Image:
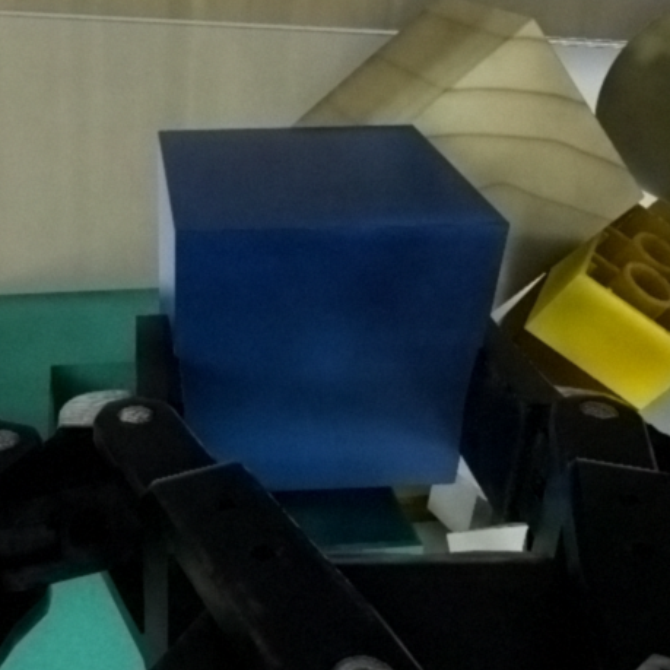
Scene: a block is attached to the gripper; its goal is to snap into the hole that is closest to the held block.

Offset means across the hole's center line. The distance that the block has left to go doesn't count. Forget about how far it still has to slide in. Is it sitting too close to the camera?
Yes

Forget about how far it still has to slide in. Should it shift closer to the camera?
No

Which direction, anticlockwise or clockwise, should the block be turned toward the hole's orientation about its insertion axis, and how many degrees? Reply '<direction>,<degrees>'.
anticlockwise,2

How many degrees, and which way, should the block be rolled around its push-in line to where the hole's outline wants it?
2° counterclockwise.

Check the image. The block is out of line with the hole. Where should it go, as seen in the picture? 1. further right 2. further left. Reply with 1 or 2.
2

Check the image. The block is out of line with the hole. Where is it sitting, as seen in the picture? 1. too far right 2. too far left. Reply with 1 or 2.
1

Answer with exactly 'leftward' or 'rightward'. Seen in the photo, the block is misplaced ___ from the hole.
rightward

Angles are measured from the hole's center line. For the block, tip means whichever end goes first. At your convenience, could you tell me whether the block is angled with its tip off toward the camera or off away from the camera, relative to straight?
Away

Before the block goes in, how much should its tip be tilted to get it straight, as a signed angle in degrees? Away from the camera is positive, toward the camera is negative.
-4°

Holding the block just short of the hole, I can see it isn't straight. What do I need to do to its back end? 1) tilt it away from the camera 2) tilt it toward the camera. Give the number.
1
